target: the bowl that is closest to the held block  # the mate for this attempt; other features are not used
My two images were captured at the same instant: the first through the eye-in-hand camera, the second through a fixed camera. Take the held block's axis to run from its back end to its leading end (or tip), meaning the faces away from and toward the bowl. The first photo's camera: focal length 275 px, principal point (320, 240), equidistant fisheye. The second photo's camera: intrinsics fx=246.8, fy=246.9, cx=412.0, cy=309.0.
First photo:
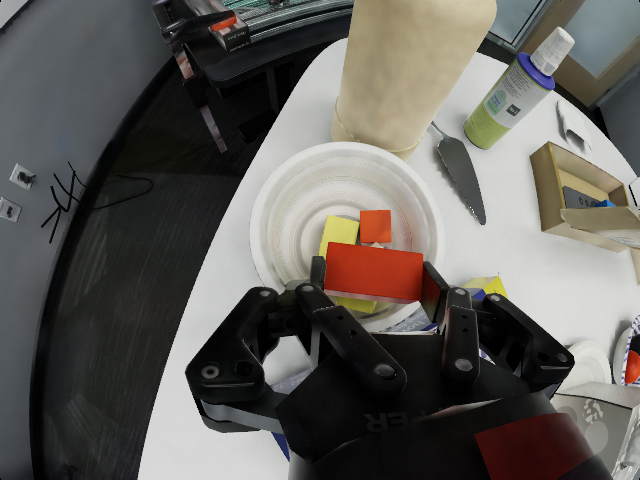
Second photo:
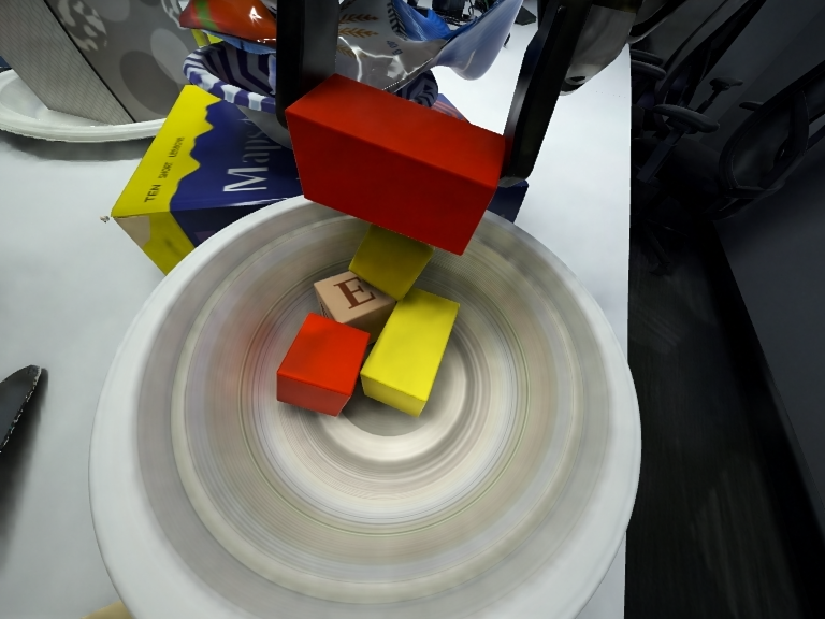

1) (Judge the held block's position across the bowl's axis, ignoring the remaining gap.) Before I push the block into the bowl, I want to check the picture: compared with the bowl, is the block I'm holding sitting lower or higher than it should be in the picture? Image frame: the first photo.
lower
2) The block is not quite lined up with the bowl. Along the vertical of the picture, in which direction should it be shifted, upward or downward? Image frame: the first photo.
Upward
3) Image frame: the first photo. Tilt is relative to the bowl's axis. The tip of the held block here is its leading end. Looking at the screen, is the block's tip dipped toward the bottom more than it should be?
Yes
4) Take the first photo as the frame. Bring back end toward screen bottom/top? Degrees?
Toward screen bottom, 5°
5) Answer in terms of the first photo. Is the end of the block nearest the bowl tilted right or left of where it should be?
right
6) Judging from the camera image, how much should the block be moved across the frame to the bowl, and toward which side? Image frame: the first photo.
7.0 mm toward the left
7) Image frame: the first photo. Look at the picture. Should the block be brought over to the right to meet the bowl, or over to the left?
left
